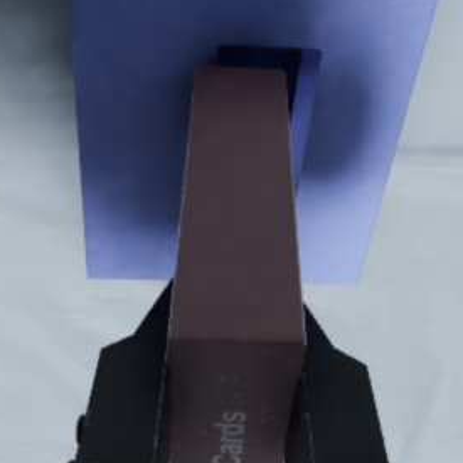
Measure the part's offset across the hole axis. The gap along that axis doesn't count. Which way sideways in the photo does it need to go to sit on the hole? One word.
right
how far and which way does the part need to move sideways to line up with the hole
7 mm right
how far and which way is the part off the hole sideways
7 mm left
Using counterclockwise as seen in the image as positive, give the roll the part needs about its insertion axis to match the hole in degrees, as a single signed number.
-2
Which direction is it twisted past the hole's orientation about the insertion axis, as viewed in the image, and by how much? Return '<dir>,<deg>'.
counterclockwise,2
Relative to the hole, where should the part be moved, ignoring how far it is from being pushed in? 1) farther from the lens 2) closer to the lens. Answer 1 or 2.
2
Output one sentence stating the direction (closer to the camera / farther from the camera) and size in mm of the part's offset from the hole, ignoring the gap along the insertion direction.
The part is 2 mm farther from the camera.
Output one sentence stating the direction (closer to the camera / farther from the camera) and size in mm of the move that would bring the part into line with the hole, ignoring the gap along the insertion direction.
Move it 2 mm closer to the camera.
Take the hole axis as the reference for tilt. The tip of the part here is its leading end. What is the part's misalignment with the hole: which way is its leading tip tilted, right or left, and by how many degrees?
Right, 4 degrees
